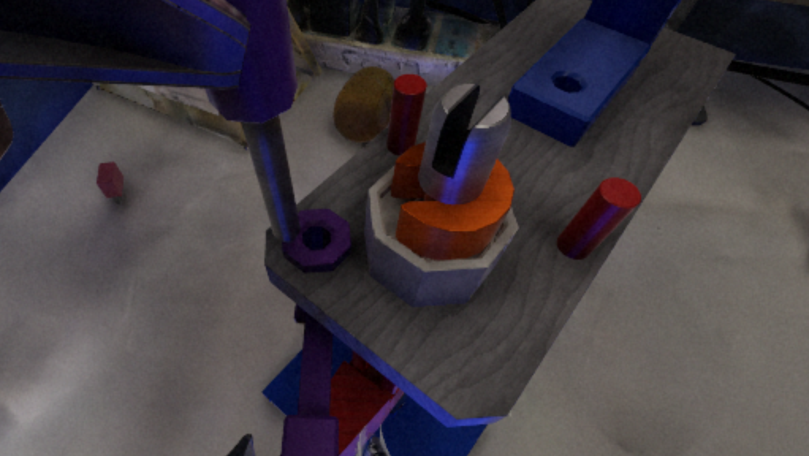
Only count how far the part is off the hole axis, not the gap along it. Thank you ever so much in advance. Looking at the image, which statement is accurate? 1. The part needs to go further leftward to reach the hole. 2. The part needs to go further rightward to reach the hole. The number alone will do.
2
